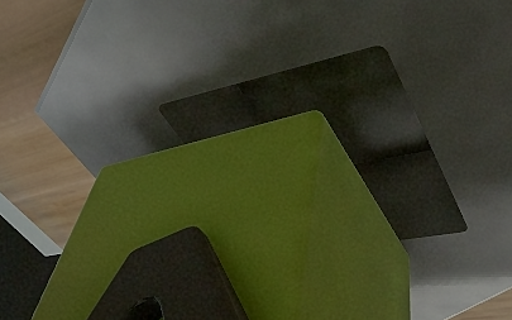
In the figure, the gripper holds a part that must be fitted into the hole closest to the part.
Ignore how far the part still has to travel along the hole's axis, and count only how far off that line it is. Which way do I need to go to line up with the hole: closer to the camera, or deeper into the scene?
Closer to the camera.
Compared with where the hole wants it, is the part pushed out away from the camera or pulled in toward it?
Pushed out
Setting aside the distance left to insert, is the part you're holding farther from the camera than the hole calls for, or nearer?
Farther
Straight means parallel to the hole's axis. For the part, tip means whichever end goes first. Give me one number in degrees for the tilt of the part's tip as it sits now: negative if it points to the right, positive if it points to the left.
+7°
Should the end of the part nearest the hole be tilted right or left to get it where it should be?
right
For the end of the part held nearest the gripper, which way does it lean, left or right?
right
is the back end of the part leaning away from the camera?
yes
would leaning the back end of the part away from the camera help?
no
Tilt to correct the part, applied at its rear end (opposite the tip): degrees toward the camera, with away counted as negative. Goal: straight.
2°
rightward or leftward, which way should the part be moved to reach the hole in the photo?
rightward
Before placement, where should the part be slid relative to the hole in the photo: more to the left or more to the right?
It should be slid more to the right.
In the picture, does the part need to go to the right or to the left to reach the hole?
It needs to go to the right.
